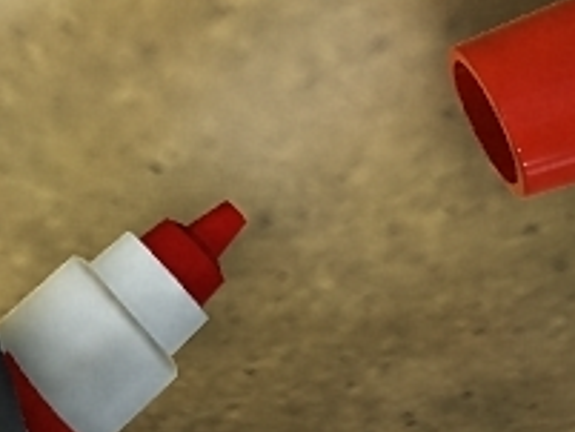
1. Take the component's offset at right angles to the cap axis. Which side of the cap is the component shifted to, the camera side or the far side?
The camera side, 2.5 mm.
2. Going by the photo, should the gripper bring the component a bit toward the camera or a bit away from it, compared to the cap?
A bit away from the camera, 2.5 mm.
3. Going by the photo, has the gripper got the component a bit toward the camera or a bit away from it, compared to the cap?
A bit toward the camera, 2.5 mm.
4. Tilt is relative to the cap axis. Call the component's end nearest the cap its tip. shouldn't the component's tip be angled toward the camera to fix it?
yes
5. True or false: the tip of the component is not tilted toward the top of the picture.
False
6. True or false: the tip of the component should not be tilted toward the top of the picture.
True
